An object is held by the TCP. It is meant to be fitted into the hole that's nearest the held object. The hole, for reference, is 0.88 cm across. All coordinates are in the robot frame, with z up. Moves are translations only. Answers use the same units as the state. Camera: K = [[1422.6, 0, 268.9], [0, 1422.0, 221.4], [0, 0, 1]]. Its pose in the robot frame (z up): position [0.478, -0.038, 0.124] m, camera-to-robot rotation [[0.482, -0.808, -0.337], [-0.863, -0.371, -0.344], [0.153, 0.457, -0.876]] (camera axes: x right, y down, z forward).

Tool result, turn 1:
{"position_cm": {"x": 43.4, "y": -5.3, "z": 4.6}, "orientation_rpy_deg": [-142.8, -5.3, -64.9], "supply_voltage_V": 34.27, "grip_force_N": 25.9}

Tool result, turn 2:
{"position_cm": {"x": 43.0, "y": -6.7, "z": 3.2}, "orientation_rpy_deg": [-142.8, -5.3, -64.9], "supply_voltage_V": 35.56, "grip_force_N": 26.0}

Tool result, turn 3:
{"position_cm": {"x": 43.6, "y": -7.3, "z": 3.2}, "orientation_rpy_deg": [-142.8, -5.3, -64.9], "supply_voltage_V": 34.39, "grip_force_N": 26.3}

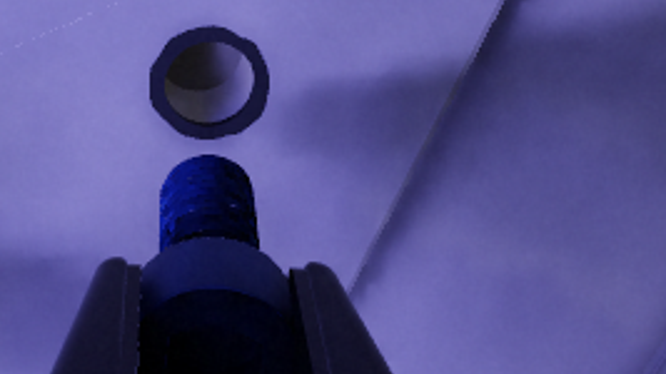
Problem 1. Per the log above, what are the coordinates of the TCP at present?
{"x": 43.6, "y": -7.3, "z": 3.2}
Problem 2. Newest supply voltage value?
34.39 V
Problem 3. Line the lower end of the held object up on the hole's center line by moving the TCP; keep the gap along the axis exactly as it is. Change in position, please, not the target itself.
{"x": 0.4, "y": 0.0, "z": 0.0}
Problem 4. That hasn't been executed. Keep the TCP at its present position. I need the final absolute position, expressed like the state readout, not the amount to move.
{"x": 43.6, "y": -7.3, "z": 3.2}
